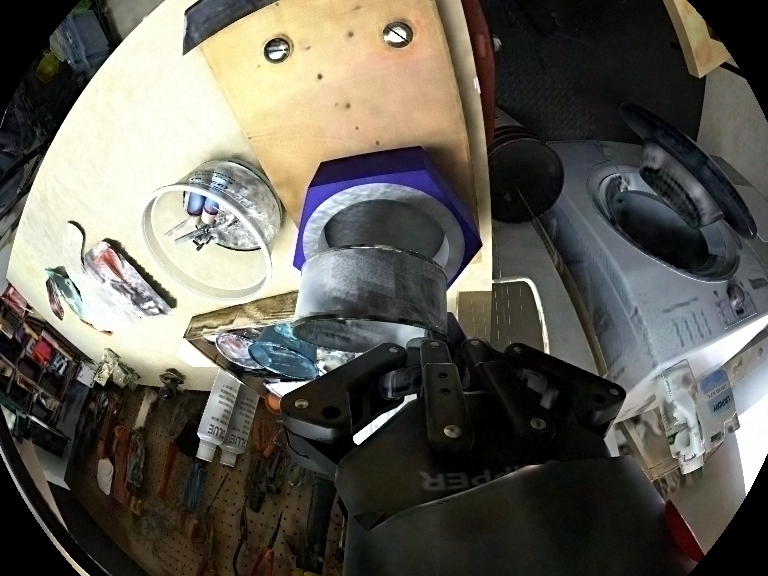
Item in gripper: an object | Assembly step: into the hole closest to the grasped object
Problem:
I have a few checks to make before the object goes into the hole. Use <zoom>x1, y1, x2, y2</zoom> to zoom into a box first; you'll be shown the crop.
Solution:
<zoom>260, 70, 530, 340</zoom>
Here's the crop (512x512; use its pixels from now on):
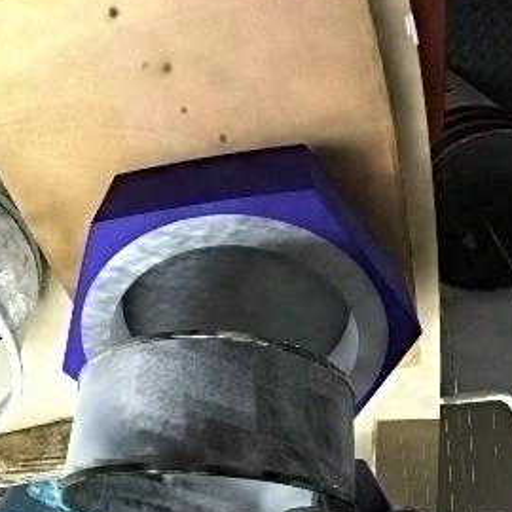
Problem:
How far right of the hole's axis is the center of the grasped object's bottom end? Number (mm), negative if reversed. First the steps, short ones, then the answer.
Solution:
Leading end at [216, 400], hole at [233, 351]
Gap along the axis ≈ 27.1 mm
Pushed straight in, it lands at [220, 341]
Its miss has a component of 13.2 px left
Scale that way ≈ 2.92 px/mm
Offset = 13.2 / 2.92 = 4.5 mm
So: -4.5
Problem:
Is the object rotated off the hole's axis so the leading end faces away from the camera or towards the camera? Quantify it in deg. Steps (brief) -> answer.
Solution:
Leading end at [216, 400]
30 mm back along its center line: [209, 496]
If it were straight, that would be at [210, 482]
The difference has a component of 18.5 px away from the camera
At about 1.95 px/mm, that's 18.5 / 1.95 = 9.5 mm
Its back end leans asin(9.5 / 30) = 18° that way, so its leading end points towards the camera
So: Towards, 18°
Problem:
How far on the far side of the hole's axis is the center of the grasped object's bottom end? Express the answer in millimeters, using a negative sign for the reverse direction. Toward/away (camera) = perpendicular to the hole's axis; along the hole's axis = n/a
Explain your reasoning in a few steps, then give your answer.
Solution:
Leading end at [216, 400], hole at [233, 351]
Gap along the axis ≈ 27.1 mm
Pushed straight in, it lands at [220, 341]
Its miss has a component of 9.0 px towards the camera
Scale that way ≈ 2.17 px/mm
Offset = 9.0 / 2.17 = 4.1 mm
So: -4.1
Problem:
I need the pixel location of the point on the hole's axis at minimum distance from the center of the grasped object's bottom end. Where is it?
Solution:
[230, 410]
